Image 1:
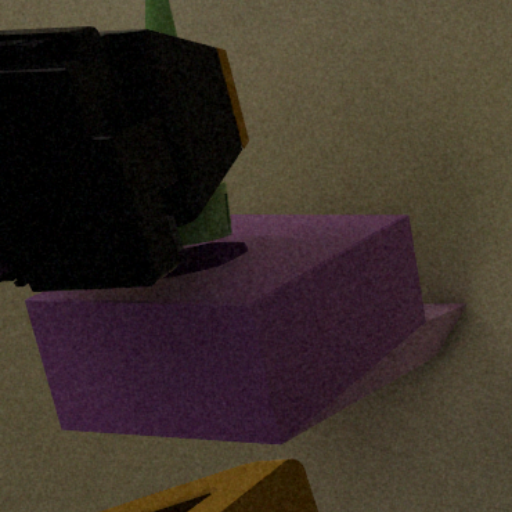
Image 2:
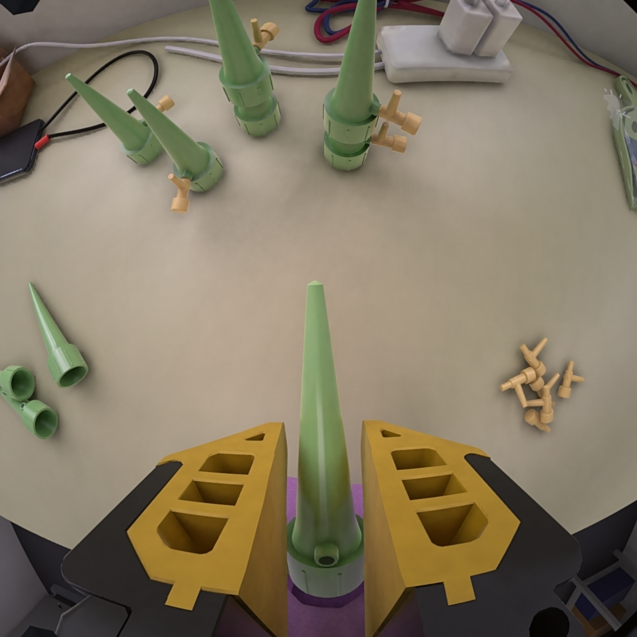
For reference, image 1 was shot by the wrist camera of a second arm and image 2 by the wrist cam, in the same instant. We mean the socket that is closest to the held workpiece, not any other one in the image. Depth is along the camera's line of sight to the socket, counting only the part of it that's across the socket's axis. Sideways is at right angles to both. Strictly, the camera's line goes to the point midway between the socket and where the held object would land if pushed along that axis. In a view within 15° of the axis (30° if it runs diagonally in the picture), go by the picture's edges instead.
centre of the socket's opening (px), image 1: [193, 258]
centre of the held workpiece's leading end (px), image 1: [185, 239]
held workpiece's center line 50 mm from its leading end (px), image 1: [169, 105]
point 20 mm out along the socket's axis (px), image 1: [181, 208]
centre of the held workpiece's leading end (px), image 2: [328, 566]
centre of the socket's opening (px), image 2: [327, 569]
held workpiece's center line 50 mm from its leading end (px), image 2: [324, 469]
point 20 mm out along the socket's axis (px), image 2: [325, 547]
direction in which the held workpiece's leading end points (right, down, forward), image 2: [0.04, 0.98, 0.19]
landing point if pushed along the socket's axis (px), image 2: [328, 575]
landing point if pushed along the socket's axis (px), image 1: [190, 261]
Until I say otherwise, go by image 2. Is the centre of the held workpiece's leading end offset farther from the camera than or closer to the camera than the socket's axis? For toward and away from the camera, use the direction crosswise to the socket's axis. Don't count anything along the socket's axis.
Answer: closer
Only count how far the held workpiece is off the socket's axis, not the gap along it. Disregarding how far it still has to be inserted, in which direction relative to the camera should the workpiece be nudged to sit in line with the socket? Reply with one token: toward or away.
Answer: away
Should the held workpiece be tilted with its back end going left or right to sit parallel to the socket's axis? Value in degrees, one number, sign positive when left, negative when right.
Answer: 1
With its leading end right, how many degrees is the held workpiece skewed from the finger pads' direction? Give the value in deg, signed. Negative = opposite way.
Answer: 1
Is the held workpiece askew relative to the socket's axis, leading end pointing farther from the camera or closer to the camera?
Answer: closer
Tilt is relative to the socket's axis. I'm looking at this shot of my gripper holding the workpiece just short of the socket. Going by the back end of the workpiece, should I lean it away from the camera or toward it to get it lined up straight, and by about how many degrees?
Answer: Toward the camera, 8°
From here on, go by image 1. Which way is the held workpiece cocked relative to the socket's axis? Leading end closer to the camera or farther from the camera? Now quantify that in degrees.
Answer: closer, 6°
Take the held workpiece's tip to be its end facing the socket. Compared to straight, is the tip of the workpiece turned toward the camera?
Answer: Yes
